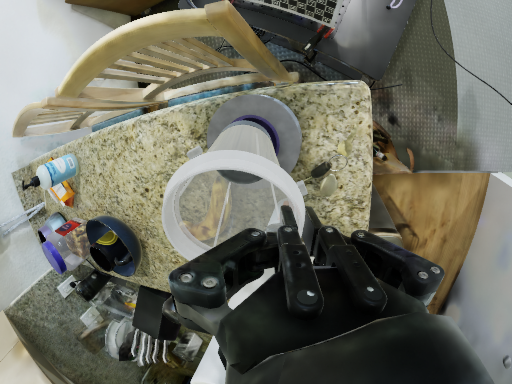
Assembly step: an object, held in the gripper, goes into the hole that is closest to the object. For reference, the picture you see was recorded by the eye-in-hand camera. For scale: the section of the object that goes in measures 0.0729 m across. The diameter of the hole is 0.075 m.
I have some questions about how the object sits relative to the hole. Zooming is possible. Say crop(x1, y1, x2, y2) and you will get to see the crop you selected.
crop(110, 60, 320, 270)
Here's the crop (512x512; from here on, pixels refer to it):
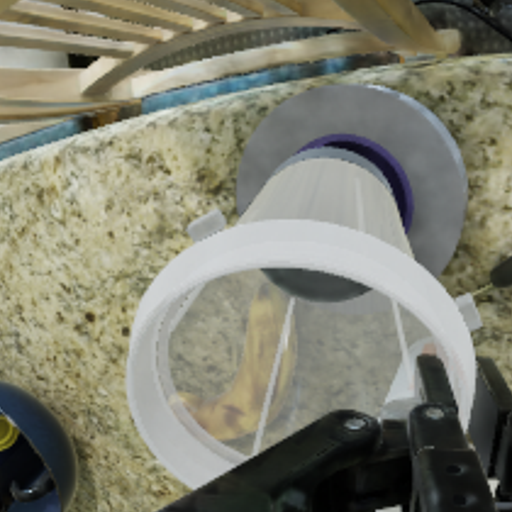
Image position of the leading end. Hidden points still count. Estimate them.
[328, 211]
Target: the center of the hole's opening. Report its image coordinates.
[343, 204]
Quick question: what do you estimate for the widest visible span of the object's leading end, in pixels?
134
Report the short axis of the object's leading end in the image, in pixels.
124
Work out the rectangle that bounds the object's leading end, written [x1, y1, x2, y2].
[261, 146, 395, 271]
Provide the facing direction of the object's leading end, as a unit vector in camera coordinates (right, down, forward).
[0.01, -0.53, 0.85]
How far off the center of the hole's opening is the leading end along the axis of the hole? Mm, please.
Unclear at this size: probably 17 to 51 mm. A closer look would help.
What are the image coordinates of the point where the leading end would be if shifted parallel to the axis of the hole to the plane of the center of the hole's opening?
[346, 198]
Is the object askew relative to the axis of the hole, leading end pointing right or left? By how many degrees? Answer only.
14.1° left
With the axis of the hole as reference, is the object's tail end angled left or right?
right
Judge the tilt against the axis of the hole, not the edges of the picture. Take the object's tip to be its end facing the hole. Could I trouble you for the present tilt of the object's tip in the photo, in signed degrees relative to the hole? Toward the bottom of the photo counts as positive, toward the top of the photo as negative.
-7.8°
